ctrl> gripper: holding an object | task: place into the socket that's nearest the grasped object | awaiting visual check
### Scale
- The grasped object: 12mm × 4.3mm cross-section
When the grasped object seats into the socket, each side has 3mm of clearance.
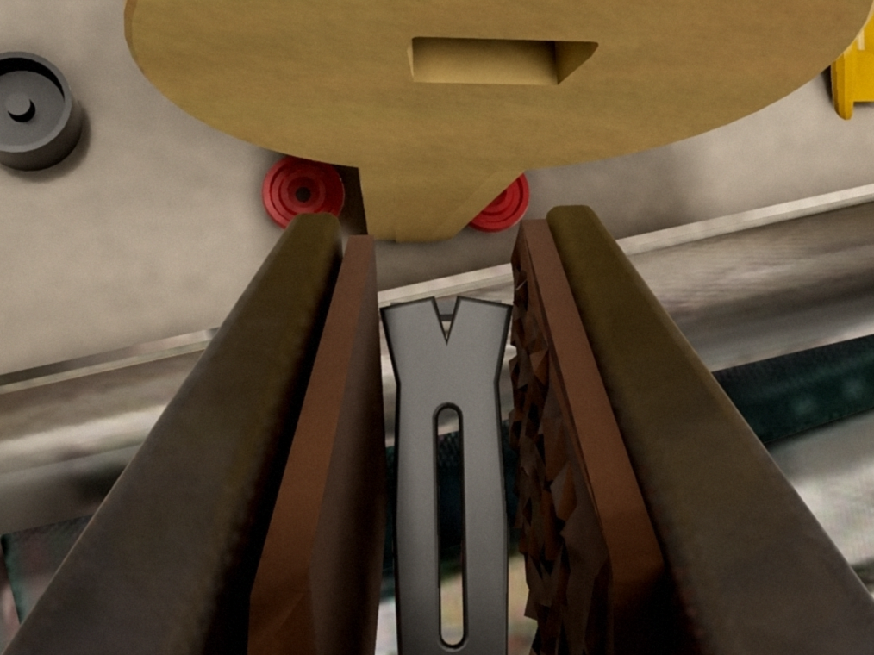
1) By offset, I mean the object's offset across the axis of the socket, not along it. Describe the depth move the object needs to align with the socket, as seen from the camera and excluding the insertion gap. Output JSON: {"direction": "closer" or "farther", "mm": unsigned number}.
{"direction": "farther", "mm": 2.7}
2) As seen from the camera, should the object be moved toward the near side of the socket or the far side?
far
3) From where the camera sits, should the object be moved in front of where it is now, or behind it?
behind
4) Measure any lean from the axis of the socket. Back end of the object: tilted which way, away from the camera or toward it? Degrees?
Toward the camera, 3°
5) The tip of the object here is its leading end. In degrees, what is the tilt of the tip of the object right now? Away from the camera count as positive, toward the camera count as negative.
+3°
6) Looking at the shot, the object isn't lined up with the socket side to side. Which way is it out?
Left
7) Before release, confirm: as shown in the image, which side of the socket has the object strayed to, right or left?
Left
